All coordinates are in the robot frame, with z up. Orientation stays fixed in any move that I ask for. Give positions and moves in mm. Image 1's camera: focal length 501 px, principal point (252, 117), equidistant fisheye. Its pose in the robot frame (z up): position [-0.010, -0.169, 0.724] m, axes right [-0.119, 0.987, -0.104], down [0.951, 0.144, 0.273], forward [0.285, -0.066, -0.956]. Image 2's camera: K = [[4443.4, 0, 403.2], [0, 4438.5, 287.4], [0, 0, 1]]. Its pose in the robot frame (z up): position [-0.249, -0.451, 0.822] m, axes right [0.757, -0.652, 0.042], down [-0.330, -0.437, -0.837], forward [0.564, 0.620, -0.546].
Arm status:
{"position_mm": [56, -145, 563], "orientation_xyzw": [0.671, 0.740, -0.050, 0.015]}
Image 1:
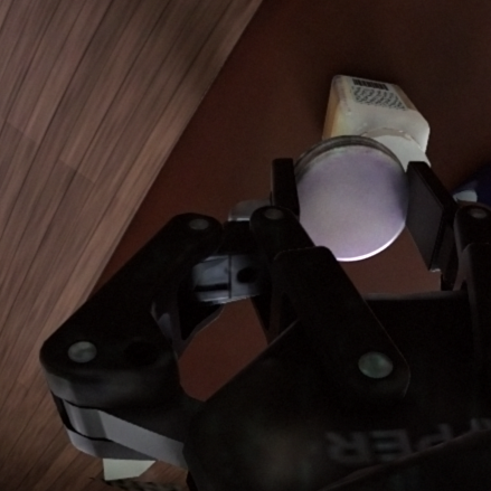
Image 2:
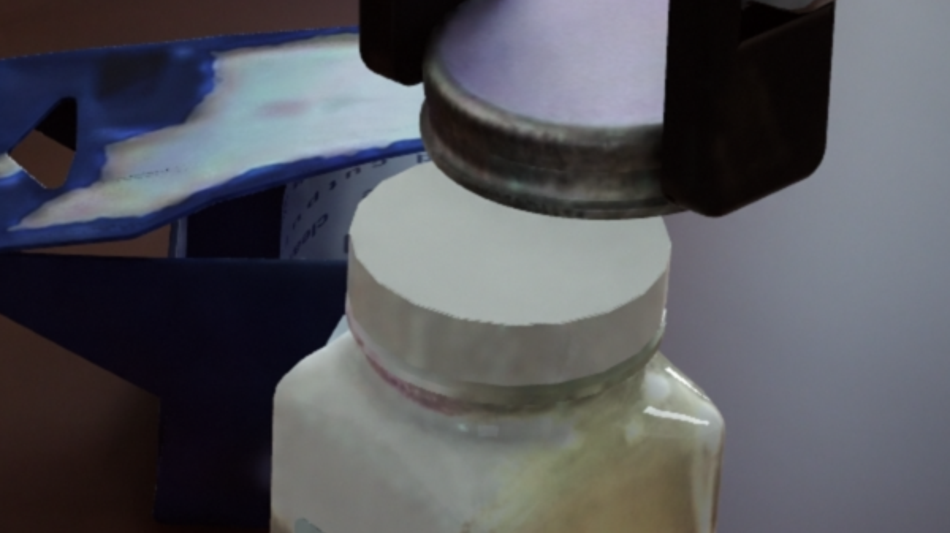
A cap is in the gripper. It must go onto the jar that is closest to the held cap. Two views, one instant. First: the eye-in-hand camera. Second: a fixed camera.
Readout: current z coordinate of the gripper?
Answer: 563 mm

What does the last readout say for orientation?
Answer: [0.671, 0.740, -0.050, 0.015]
